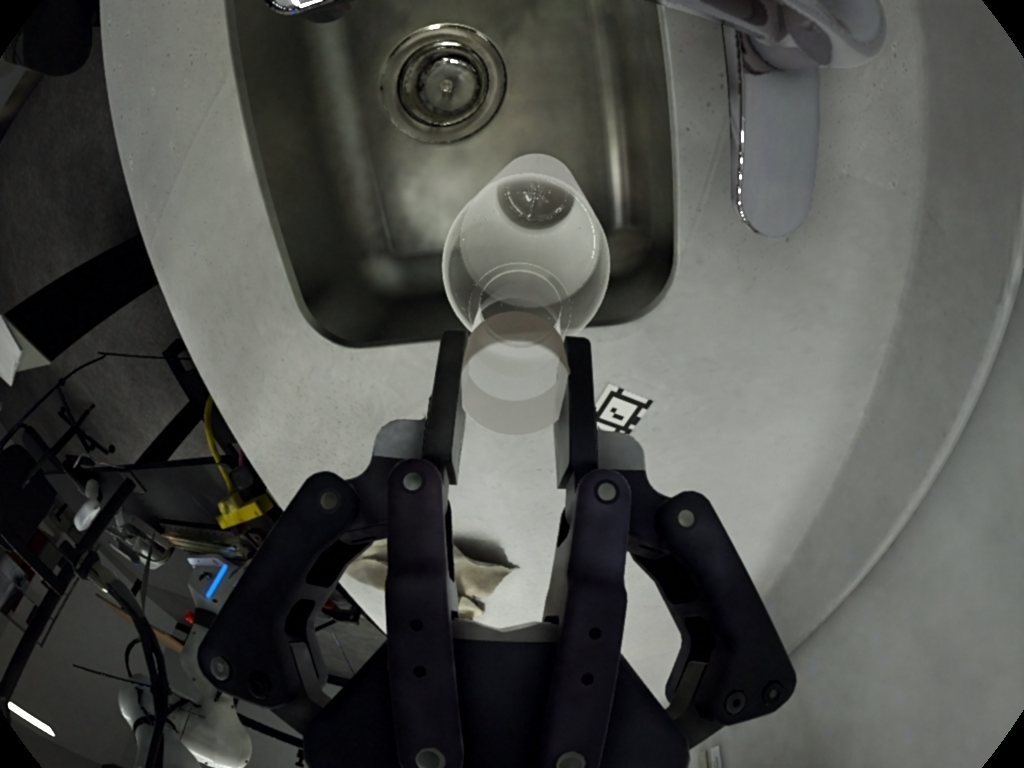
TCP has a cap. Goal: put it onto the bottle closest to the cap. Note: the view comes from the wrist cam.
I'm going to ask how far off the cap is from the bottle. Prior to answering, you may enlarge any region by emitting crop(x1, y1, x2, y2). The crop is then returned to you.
crop(390, 200, 650, 460)
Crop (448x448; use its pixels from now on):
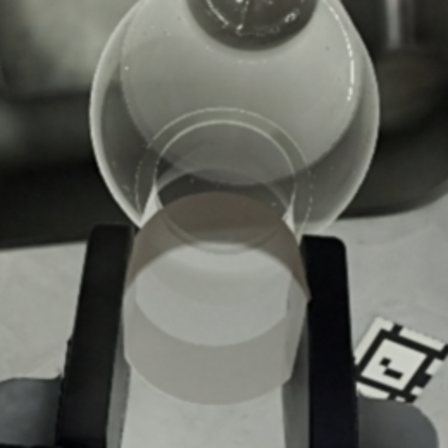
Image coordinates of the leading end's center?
(215, 273)
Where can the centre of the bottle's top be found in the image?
(222, 195)
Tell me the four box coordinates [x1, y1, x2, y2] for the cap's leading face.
[127, 192, 302, 345]
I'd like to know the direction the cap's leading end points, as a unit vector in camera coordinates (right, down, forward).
[0.00, -0.53, 0.85]
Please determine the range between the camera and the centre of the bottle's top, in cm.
13.5 cm
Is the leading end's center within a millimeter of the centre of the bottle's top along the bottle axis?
no
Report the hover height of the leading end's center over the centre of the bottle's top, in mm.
18.4 mm
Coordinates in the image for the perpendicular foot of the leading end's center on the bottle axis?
(216, 242)
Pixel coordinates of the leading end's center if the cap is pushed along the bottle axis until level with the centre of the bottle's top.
(222, 223)
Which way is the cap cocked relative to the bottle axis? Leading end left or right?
left
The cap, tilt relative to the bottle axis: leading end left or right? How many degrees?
left, 4°
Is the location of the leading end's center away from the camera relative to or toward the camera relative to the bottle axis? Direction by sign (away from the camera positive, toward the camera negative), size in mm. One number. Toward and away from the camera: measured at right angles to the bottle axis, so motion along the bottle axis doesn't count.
5.8
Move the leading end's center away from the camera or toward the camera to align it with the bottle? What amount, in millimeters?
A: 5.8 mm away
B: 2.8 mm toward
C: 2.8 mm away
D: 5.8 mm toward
D
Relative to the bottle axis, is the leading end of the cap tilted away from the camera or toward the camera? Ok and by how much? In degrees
away, 3°
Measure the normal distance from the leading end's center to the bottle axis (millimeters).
5.8 mm
